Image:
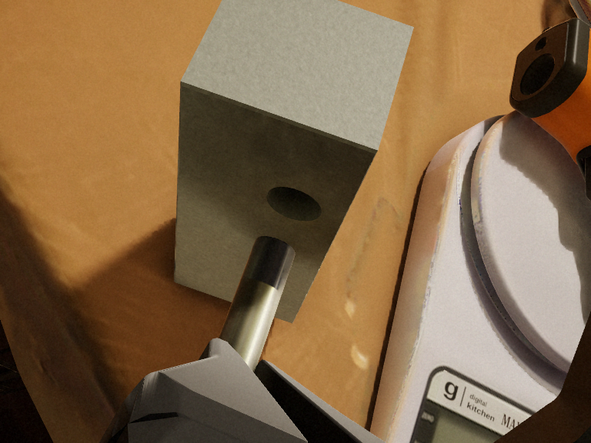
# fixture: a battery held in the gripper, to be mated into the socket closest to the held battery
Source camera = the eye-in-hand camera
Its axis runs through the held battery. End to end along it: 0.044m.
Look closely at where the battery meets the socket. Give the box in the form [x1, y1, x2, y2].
[200, 170, 440, 410]
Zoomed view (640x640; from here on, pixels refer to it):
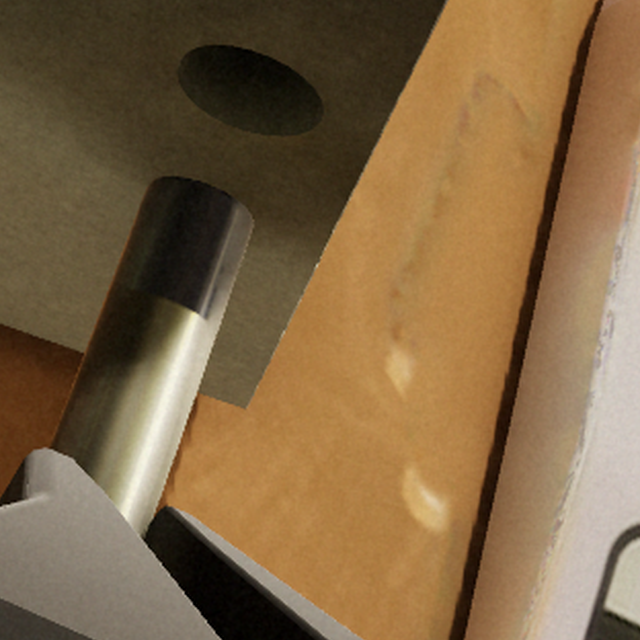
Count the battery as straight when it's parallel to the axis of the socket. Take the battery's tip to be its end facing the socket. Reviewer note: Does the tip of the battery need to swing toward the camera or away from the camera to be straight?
The tip needs to swing 2° away from the camera.
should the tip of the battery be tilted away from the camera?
yes
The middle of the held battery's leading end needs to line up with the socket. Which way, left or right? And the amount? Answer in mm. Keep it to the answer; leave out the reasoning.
Right, 0.8 mm
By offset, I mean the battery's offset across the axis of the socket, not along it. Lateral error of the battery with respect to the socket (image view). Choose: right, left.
Left
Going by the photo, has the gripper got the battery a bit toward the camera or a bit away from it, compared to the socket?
A bit away from the camera, 2.7 mm.
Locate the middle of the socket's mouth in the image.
x=250, y=91
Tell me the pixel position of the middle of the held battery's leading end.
x=205, y=193
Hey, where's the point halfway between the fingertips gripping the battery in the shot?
x=78, y=544
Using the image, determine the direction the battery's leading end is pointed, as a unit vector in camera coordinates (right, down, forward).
[0.29, -0.84, 0.46]
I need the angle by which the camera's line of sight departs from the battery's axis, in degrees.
65°
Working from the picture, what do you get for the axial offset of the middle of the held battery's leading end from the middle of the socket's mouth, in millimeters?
10.1 mm
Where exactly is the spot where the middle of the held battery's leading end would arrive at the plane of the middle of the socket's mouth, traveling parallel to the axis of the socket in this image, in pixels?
x=237, y=102
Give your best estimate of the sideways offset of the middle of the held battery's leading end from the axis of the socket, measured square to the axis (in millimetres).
2.8 mm
